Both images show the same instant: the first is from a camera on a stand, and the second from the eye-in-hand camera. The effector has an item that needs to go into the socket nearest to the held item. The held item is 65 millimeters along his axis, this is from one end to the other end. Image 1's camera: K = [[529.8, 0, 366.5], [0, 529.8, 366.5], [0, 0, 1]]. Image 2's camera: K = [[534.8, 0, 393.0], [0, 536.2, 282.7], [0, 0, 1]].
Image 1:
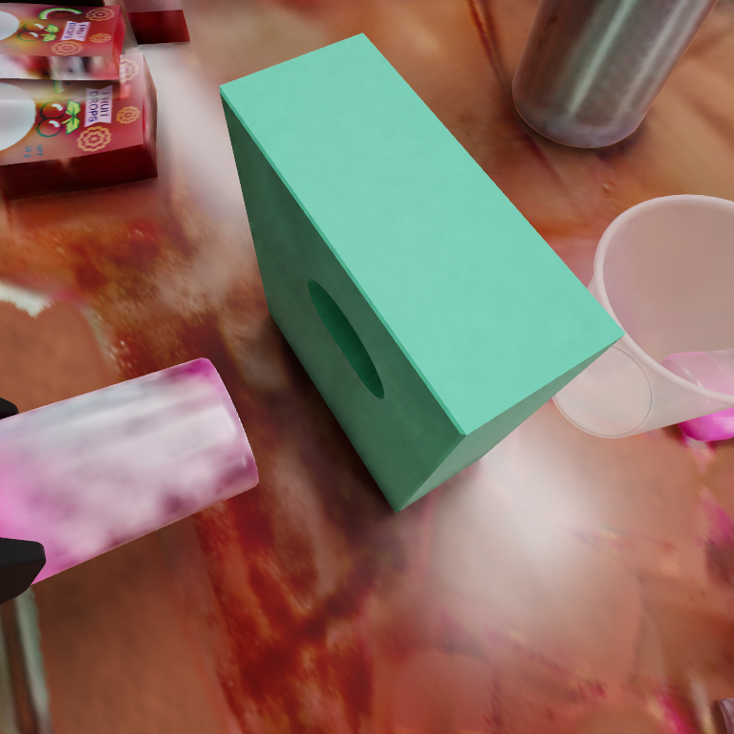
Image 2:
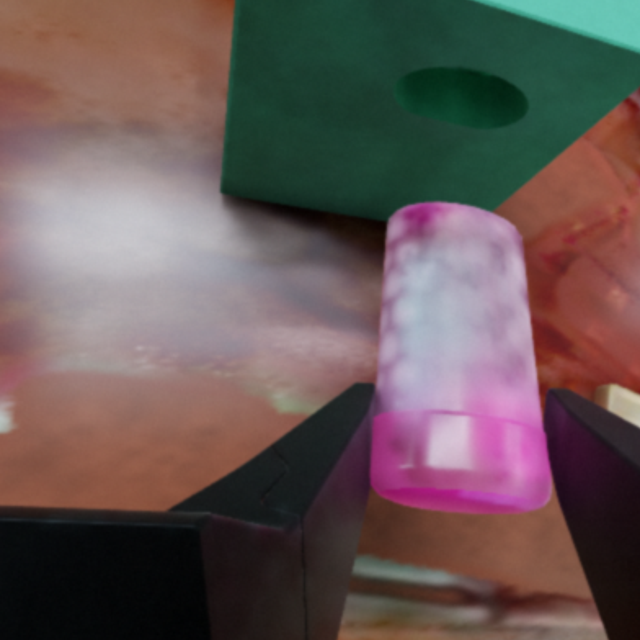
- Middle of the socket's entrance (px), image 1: (344, 336)
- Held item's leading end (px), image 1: (232, 417)
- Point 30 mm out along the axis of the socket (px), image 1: (234, 395)
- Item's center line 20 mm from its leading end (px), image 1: (148, 448)
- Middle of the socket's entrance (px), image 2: (463, 98)
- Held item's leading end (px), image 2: (458, 228)
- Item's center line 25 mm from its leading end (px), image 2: (460, 318)
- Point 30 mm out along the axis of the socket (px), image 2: (466, 204)
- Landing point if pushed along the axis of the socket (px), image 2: (456, 117)
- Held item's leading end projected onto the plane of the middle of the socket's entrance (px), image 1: (346, 354)
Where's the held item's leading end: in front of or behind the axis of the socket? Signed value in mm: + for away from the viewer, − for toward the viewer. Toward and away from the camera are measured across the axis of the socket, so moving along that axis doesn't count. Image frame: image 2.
7.8
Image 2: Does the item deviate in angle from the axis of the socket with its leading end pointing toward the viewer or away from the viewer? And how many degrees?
12° away
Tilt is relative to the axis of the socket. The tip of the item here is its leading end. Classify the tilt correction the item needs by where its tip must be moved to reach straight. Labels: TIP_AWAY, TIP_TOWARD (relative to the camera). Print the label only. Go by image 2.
TIP_TOWARD
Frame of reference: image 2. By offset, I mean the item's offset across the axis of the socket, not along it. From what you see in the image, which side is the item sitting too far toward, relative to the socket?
The left
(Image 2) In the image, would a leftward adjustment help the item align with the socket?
No
